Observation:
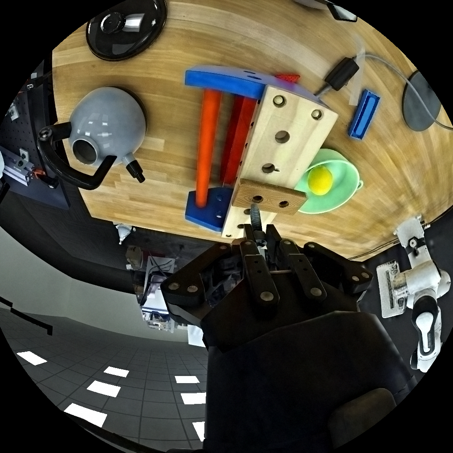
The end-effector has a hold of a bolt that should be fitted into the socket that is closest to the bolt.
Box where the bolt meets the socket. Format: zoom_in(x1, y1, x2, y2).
zoom_in(200, 150, 300, 250)
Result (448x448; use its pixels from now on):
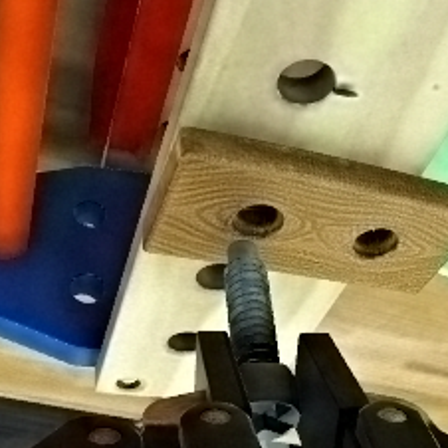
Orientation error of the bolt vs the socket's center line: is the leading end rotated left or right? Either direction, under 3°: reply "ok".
ok
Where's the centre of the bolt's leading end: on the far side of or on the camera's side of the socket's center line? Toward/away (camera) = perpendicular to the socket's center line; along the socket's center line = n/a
Far side
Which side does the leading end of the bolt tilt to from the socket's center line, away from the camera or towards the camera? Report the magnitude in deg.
6° away
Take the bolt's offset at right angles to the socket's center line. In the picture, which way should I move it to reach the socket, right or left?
right
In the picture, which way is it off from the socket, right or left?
left
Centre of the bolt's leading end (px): (242, 249)
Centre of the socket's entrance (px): (257, 222)
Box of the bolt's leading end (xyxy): [226, 238, 258, 260]
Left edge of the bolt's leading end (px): (226, 251)
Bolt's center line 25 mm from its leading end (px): (251, 324)
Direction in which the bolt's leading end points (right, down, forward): [0.01, -0.80, 0.60]
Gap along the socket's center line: 7 mm
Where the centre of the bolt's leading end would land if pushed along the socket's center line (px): (239, 229)
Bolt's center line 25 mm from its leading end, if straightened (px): (251, 331)
